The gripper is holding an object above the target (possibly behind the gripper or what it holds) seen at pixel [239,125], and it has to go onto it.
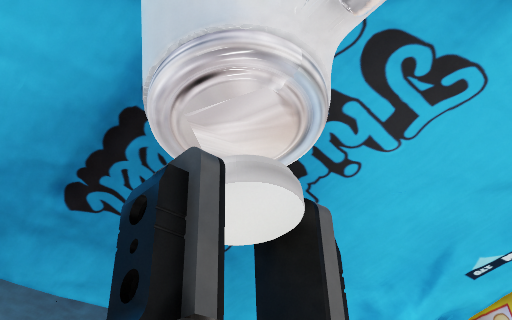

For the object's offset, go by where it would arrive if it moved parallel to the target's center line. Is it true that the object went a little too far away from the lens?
No

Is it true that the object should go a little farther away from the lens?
Yes

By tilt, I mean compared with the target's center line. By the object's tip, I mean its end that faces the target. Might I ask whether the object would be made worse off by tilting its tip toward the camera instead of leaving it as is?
Yes
